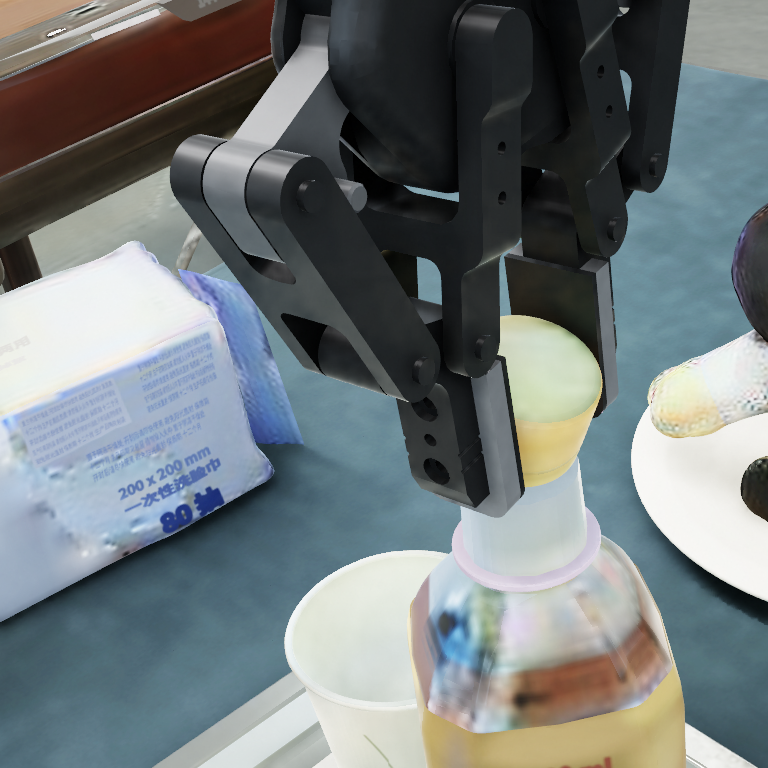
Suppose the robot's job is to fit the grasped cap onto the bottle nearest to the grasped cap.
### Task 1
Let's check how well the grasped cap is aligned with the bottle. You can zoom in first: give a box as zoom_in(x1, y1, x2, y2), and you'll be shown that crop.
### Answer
zoom_in(390, 290, 620, 520)
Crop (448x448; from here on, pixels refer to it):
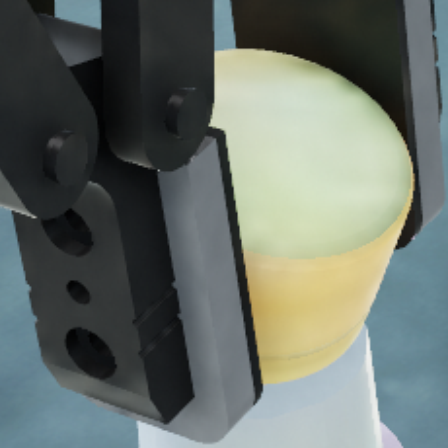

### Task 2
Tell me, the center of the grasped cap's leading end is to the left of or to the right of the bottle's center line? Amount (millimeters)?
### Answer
Left, 1 mm

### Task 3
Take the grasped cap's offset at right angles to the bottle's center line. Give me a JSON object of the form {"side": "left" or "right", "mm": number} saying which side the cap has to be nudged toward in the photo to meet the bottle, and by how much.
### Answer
{"side": "right", "mm": 1}

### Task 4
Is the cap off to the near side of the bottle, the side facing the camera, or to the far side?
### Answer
far

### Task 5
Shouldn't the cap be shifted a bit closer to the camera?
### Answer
Yes

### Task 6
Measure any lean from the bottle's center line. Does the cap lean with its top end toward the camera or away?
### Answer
toward

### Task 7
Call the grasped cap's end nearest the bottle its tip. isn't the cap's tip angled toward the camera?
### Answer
no
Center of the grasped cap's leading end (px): (228, 273)
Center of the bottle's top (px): (250, 347)
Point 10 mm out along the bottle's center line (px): (241, 275)
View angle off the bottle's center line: 54°
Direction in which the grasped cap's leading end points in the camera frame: [-0.15, 0.67, 0.73]
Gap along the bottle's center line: 9 mm
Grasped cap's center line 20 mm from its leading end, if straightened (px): (208, 123)
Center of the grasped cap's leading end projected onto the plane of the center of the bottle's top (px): (237, 340)
